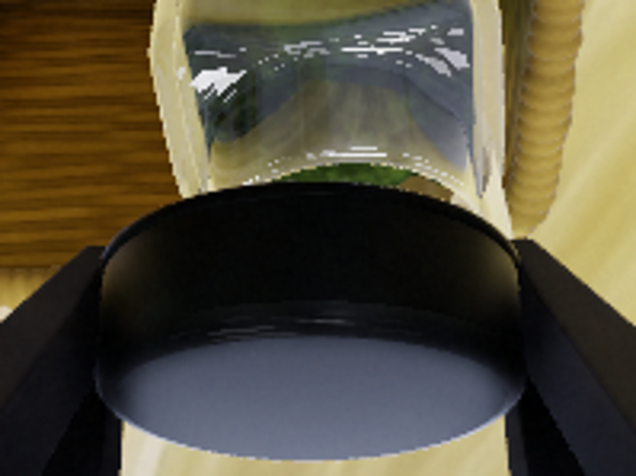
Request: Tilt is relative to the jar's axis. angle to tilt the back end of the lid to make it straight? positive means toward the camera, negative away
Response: +15°
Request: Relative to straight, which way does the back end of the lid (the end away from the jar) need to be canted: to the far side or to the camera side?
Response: Camera side
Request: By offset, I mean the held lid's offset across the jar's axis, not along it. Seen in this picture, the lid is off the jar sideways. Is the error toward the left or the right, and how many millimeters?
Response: Toward the left, 3.9 mm
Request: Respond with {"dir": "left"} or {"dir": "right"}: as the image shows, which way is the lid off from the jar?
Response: {"dir": "left"}
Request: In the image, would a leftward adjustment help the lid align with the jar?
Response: No
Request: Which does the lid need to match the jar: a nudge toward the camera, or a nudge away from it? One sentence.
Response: It needs a nudge away from the camera.
